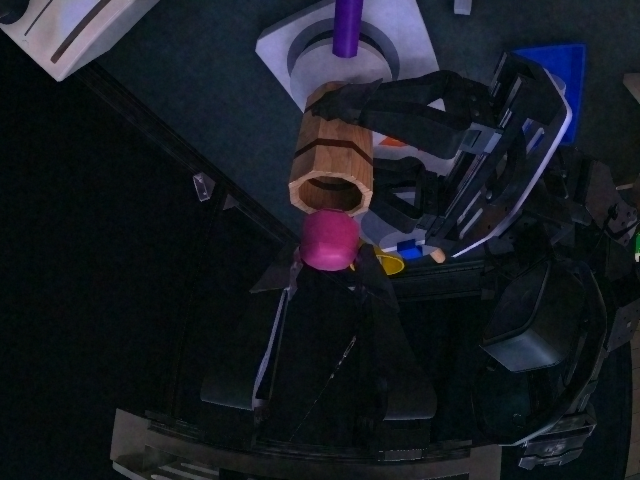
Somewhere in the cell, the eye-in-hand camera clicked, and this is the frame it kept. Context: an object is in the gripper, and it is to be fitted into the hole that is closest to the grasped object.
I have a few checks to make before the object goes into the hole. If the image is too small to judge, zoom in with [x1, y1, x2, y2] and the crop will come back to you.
[260, 160, 410, 310]
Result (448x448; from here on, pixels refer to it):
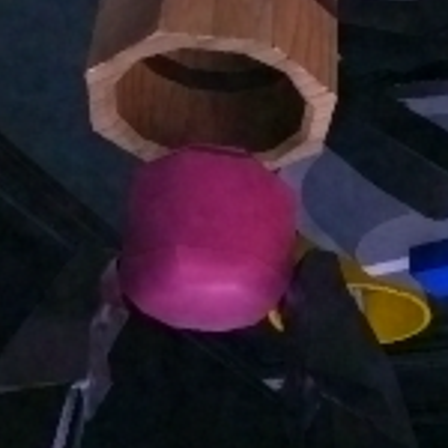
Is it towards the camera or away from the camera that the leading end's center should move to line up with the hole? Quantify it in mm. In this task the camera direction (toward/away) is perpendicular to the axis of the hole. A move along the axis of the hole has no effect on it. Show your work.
Leading end at (213, 173), hole at (208, 114)
Gap along the axis ≈ 10.3 mm
Pushed straight in, it lands at (217, 123)
Its miss has a component of 7.8 px away from the camera
Scale that way ≈ 3.23 px/mm
Offset = 7.8 / 3.23 = 2.4 mm
Answer: towards, 2.4 mm
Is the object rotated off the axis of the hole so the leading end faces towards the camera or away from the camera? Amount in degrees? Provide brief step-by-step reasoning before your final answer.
If it were straight, the object would be seen about 59° from end-on
It's seen about 60° from end-on
Its rear end leans 60 - 59 = 1° away from the camera, so its leading end points towards the camera
Answer: towards, 1°
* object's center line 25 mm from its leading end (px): (200, 310)
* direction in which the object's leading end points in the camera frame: [0.10, -0.90, 0.43]
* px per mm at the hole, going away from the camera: 3.3
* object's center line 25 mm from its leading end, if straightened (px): (200, 309)
